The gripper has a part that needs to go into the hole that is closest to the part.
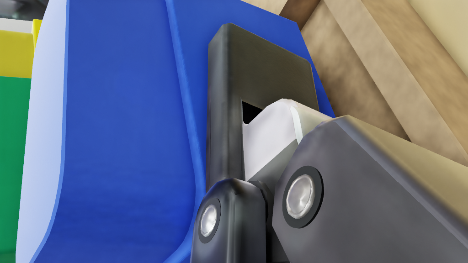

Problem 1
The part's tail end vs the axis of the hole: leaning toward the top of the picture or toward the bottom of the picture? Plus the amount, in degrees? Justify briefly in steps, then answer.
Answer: Leading end at (292, 151)
50 mm back along its center line: (89, 109)
If it were straight, that would be at (81, 150)
The difference has a component of 41.0 px toward the top of the picture
At about 5.25 px/mm, that's 41.0 / 5.25 = 7.8 mm
Its tail end leans asin(7.8 / 50) = 9° that way, so its leading end points toward the bottom of the picture
Answer: Up, 9 degrees

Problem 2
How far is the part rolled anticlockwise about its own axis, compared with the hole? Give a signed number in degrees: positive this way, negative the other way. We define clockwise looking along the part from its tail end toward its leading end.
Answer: -1

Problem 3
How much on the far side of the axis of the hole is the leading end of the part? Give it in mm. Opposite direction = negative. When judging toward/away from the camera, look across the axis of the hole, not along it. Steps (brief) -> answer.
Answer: Leading end at (292, 151), hole at (319, 105)
Gap along the axis ≈ 6.3 mm
Pushed straight in, it lands at (312, 151)
Its miss has a component of 5.2 px further from the camera
Scale that way ≈ 2.58 px/mm
Offset = 5.2 / 2.58 = 2.0 mm
Answer: 2.0

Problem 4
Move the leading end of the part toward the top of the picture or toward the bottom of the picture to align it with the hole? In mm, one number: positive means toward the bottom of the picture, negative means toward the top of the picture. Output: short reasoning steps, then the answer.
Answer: Leading end at (292, 151), hole at (319, 105)
Gap along the axis ≈ 6.3 mm
Pushed straight in, it lands at (312, 151)
Its miss has a component of 46.4 px toward the bottom of the picture
Scale that way ≈ 3.99 px/mm
Offset = 46.4 / 3.99 = 11.6 mm
Answer: -11.6
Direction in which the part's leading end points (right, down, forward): [0.83, 0.18, 0.52]
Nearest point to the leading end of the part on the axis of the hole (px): (299, 103)
